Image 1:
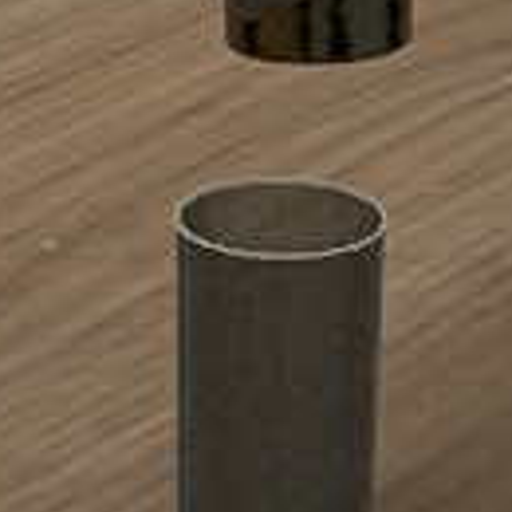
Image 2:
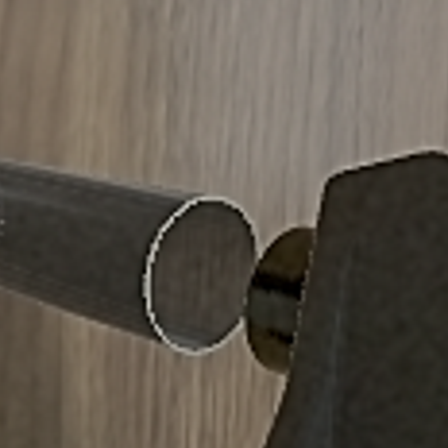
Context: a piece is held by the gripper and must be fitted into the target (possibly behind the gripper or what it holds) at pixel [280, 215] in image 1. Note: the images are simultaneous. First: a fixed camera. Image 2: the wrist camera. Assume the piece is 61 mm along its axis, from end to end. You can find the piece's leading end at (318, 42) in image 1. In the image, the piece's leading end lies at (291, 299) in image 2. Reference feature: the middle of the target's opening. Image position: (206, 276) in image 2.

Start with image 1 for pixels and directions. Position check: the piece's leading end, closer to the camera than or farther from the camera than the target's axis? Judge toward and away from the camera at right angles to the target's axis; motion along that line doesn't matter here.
Closer
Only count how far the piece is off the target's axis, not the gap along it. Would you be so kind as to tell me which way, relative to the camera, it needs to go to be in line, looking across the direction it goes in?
Away from the camera
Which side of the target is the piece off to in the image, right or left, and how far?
Right, 3 mm
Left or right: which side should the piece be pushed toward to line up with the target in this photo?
left
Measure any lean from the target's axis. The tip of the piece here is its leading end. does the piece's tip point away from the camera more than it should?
no
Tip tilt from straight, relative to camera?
3° toward the camera.
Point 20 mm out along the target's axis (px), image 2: (336, 308)
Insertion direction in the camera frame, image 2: [-0.85, -0.13, 0.51]
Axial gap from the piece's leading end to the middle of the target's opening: 17 mm
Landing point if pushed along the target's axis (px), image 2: (181, 271)
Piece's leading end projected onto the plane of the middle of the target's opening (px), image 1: (313, 228)
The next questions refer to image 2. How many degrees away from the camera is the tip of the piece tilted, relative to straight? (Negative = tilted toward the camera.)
-3°
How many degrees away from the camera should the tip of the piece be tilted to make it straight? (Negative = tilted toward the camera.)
3°
